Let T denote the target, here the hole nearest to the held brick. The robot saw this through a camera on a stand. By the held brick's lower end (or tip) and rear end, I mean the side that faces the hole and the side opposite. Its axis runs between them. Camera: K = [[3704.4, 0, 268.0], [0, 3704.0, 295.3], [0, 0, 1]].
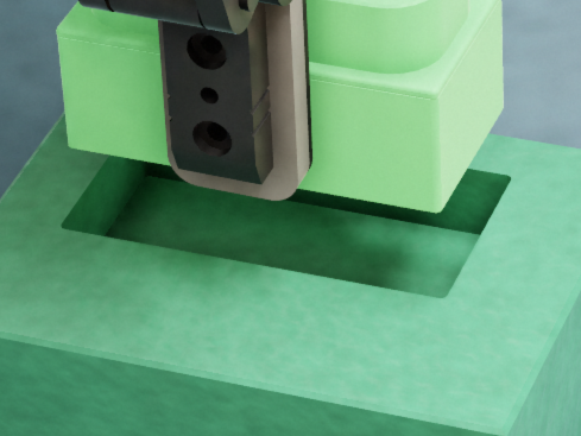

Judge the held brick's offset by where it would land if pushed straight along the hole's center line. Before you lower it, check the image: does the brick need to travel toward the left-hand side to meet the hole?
Yes
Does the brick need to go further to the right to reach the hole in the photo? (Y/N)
N
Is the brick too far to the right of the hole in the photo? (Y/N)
Y
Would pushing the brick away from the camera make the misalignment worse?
No
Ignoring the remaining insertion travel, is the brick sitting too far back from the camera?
No.
